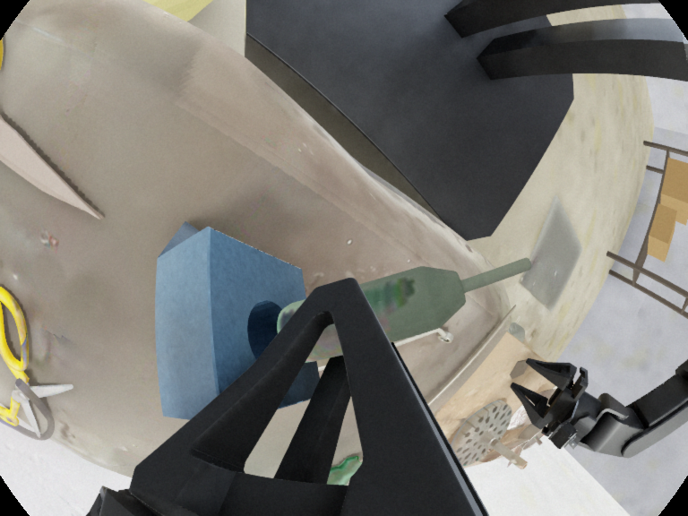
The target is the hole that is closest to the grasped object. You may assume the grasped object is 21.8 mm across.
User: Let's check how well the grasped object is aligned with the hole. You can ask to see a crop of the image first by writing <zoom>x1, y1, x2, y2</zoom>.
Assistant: <zoom>210, 180, 540, 510</zoom>
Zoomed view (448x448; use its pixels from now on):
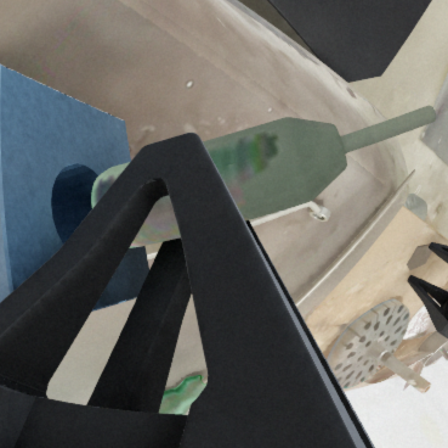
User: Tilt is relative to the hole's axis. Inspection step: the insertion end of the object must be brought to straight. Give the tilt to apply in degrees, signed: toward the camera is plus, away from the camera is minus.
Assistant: -1.6°
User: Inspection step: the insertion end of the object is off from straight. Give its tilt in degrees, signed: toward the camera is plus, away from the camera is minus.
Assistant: 1.6°
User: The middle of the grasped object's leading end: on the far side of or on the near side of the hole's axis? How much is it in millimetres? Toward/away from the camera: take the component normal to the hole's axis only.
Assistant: 9.3 mm to the far side
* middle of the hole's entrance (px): x=86, y=213
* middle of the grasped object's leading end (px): x=112, y=209
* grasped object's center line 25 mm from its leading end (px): x=200, y=187
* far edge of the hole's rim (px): x=113, y=207
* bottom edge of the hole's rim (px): x=99, y=262
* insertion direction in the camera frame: [-0.89, 0.31, 0.32]
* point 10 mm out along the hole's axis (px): x=119, y=205
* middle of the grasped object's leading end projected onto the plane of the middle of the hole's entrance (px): x=107, y=210
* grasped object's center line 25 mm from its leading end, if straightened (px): x=199, y=188
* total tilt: 1.6°
